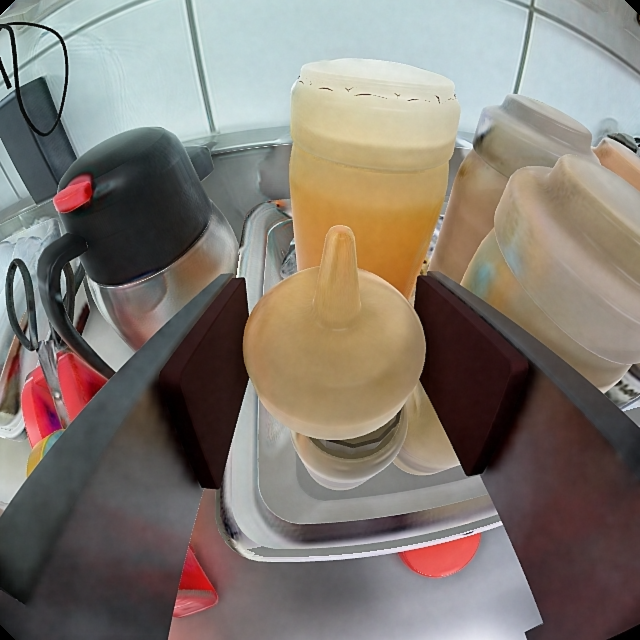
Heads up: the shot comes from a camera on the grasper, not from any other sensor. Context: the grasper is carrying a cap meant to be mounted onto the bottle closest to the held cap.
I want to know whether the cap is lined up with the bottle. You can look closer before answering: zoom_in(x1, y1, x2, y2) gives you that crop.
zoom_in(230, 210, 560, 540)
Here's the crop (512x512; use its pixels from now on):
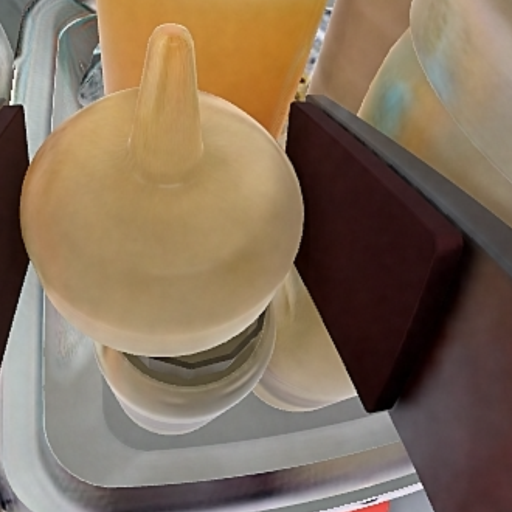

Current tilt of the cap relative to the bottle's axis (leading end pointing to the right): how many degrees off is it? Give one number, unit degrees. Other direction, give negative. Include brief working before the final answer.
Leading end at [160, 235]
30 mm back along its center line: [167, 108]
If it were straight, that would be at [161, 116]
The difference has a component of 4.8 px to the right
At about 8.67 px/mm, that's 4.8 / 8.67 = 0.6 mm
Its top leans asin(0.6 / 30) = 1° that way, so its leading end points to the left
Final answer: -1

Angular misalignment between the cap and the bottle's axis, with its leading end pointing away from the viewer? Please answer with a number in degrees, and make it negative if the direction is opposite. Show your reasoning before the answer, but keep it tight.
Leading end at [160, 235]
30 mm back along its center line: [167, 108]
If it were straight, that would be at [161, 116]
The difference has a component of 8.5 px away from the viewer
At about 6.49 px/mm, that's 8.5 / 6.49 = 1.3 mm
Its top leans asin(1.3 / 30) = 2° that way, so its leading end points toward the viewer
Final answer: -2

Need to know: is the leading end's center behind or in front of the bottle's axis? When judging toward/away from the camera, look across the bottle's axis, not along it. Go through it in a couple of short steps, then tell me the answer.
Leading end at [160, 235], bottle at [191, 291]
Gap along the axis ≈ 32.2 mm
Pushed straight on, it lands at [159, 298]
Its miss has a component of 11.0 px toward the viewer
Scale that way ≈ 4.08 px/mm
Offset = 11.0 / 4.08 = 2.7 mm
Final answer: in front

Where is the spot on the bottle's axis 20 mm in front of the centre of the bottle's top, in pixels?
[198, 255]

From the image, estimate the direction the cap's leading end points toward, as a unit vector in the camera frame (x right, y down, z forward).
[0.01, 0.60, 0.80]

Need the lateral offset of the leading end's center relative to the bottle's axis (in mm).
7.7 mm

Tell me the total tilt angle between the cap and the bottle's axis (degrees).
3°
